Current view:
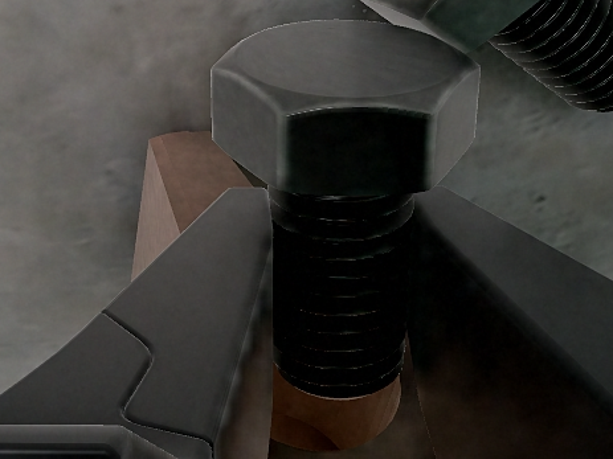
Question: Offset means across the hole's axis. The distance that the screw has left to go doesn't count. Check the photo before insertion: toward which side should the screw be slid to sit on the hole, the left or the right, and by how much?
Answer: The left, 2.7 mm
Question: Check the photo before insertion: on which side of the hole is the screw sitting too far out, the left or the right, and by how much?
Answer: The right, 2.7 mm
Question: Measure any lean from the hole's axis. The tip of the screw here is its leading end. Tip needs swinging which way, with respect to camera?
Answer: Away from the camera.
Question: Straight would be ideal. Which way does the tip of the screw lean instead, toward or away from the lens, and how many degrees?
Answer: Toward the lens, 11°
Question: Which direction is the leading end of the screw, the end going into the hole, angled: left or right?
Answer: right
